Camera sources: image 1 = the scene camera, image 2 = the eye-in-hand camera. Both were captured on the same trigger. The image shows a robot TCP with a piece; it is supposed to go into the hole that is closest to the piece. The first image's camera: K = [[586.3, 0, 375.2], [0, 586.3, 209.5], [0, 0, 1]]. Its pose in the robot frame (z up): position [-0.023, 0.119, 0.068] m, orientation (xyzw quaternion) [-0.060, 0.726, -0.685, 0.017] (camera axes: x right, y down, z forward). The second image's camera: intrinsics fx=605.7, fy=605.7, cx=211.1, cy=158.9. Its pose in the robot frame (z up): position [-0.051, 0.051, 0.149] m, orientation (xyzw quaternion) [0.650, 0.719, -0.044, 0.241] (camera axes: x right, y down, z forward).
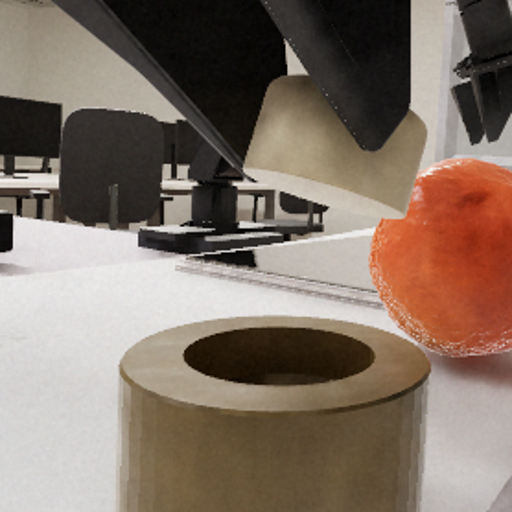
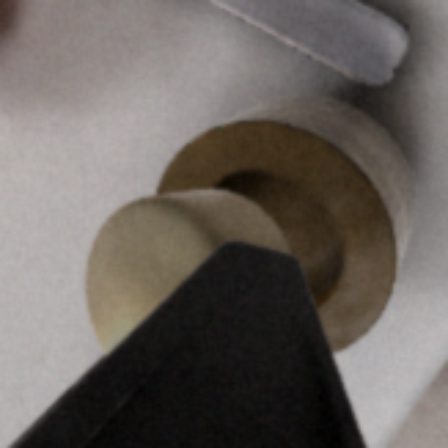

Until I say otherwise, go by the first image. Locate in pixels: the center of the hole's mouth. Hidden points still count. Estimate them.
(281, 351)
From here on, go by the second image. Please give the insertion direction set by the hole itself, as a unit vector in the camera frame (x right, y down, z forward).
[0.40, -0.25, 0.88]
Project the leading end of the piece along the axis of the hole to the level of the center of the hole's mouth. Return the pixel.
(272, 218)
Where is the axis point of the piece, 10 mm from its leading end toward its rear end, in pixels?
(181, 290)
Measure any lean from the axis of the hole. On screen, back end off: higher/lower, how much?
Higher, 12°
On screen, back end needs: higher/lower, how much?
Lower, 12°
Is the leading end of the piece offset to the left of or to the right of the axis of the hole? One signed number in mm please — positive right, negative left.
2.0
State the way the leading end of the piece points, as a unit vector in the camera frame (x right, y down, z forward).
[0.57, -0.03, 0.82]
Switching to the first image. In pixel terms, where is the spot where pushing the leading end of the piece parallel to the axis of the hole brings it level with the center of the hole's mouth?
(316, 357)
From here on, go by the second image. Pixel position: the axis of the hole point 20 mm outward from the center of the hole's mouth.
(227, 287)
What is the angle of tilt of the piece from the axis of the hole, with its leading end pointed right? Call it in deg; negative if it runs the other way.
11
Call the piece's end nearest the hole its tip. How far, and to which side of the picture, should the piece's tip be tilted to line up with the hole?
11° to the left
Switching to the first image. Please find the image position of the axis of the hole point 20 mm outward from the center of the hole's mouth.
(286, 244)
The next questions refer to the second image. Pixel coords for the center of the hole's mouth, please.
(263, 247)
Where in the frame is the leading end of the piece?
(217, 277)
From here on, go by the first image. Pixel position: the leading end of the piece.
(324, 195)
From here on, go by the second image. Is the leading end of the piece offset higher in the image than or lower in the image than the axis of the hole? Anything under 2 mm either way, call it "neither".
Higher
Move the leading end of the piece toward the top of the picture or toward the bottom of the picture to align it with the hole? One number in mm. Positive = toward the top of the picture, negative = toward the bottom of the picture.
-6.8
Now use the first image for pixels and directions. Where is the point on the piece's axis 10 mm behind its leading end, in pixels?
(339, 142)
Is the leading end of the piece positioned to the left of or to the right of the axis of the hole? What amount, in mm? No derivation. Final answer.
6.3 mm right
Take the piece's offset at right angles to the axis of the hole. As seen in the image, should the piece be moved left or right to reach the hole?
Left
